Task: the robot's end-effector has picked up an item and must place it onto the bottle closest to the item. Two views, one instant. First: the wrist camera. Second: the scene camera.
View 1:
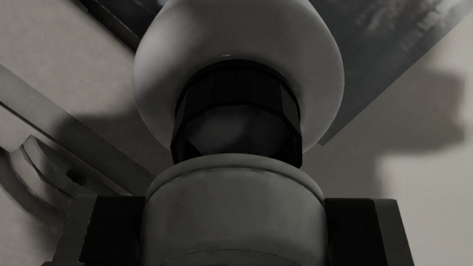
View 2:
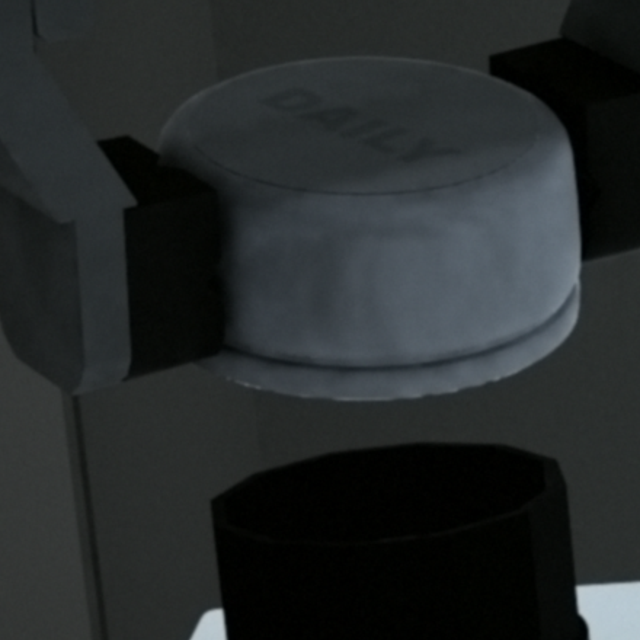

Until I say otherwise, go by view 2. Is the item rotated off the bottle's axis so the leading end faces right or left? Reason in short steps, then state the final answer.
Leading end at (365, 309)
10 mm back along its center line: (364, 212)
If it were straight, that would be at (354, 205)
The difference has a component of 9.6 px right
At about 10.73 px/mm, that's 9.6 / 10.73 = 0.9 mm
Its back end leans asin(0.9 / 10) = 5° that way, so its leading end points left
Answer: Left
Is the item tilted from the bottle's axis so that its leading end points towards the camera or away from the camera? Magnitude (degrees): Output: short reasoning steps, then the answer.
If it were straight, the item would be seen about 77° from end-on
It's seen about 65° from end-on
Its back end leans 77 - 65 = 12° towards the camera, so its leading end points away from the camera
Answer: 12° away
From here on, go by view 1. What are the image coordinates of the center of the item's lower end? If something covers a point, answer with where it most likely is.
(234, 206)
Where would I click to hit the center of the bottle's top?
(237, 155)
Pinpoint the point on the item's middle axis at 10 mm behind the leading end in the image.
(233, 246)
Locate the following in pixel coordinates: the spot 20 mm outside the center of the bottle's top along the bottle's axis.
(236, 212)
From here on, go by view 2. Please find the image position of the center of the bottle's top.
(387, 492)
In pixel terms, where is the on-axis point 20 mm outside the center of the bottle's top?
(366, 288)
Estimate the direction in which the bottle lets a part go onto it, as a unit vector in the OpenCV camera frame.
[0.08, 0.96, 0.25]
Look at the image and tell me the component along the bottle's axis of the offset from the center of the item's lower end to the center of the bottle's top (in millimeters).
18.1
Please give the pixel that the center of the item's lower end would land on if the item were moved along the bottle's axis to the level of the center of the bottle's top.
(385, 493)
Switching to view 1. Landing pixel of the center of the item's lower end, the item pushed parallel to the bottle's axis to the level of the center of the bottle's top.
(235, 155)
